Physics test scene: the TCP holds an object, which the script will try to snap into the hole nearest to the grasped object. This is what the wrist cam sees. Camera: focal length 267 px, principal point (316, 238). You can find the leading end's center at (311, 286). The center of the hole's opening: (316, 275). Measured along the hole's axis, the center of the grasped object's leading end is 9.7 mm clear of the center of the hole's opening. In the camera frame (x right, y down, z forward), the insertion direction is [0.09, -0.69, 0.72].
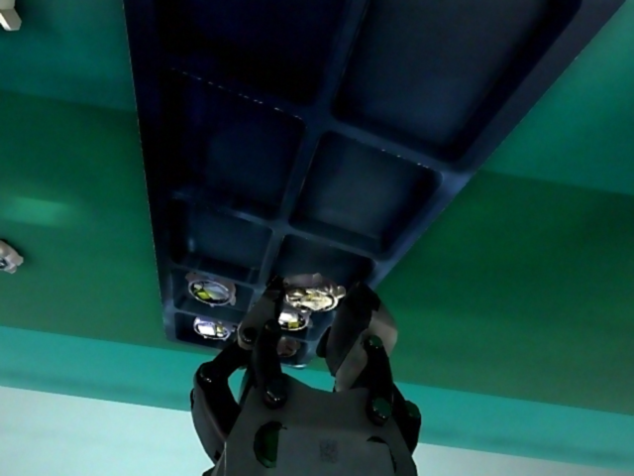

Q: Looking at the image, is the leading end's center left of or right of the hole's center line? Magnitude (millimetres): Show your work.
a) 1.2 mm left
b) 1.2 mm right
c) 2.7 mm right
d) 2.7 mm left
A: Leading end at (311, 286), hole at (316, 275)
Gap along the axis ≈ 9.7 mm
Pushed straight in, it lands at (313, 275)
Its miss has a component of 3.8 px left
Scale that way ≈ 1.43 px/mm
Offset = 3.8 / 1.43 = 2.7 mm
=> d
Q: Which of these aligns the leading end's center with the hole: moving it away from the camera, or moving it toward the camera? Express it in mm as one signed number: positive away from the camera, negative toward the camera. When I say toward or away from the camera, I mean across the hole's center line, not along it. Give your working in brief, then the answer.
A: Leading end at (311, 286), hole at (316, 275)
Gap along the axis ≈ 9.7 mm
Pushed straight in, it lands at (313, 275)
Its miss has a component of 0.4 px away from the camera
Scale that way ≈ 0.9 px/mm
Offset = 0.4 / 0.9 = 0.4 mm
=> -0.4
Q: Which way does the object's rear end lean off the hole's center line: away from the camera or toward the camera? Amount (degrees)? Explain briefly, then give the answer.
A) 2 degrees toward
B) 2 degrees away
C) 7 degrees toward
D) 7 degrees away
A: If it were straight, the object would be seen about 54° from end-on
It's seen about 61° from end-on
Its rear end leans 61 - 54 = 7° away from the camera, so its leading end points toward the camera
=> D
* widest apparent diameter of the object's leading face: 54 px
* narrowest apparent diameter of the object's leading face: 26 px
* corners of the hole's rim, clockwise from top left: (284, 232), (379, 261), (341, 308), (264, 287)
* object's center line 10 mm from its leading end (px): (310, 300)
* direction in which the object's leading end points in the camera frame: [0.09, -0.77, 0.63]
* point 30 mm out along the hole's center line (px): (312, 314)
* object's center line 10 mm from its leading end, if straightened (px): (310, 299)
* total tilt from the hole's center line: 7 degrees
